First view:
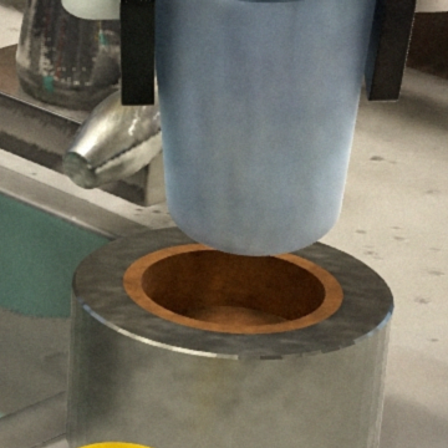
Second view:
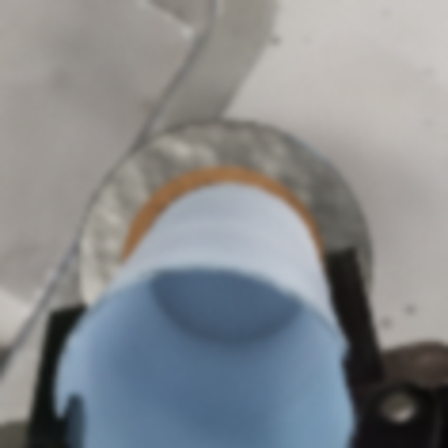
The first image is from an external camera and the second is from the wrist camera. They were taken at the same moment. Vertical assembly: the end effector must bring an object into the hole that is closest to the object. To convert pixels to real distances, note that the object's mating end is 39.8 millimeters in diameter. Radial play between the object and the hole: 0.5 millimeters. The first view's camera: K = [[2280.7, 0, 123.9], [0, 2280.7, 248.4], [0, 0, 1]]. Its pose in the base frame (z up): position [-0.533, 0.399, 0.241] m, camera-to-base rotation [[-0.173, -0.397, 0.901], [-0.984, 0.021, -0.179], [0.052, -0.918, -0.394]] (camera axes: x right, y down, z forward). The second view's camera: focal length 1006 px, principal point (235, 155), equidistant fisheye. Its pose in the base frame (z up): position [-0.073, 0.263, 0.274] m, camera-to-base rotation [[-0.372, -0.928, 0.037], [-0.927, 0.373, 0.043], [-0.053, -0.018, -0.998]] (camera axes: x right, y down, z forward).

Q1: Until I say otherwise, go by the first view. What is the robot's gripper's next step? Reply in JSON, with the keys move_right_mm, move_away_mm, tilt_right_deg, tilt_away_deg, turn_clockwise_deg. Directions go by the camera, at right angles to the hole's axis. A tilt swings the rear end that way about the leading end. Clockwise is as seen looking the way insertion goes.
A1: {"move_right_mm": -3.1, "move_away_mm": -2.0, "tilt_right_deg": 2, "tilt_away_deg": 14, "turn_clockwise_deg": 0}
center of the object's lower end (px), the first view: (253, 205)
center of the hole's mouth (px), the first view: (233, 286)
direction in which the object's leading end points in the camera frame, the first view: [0.00, 0.80, 0.61]
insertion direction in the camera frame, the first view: [-0.05, 0.92, 0.39]
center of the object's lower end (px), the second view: (230, 265)
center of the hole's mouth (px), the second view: (223, 268)
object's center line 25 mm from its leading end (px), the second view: (223, 308)
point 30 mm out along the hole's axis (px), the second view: (213, 282)
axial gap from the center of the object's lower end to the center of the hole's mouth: 18.6 mm
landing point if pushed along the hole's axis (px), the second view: (235, 258)
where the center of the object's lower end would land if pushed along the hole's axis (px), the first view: (247, 283)
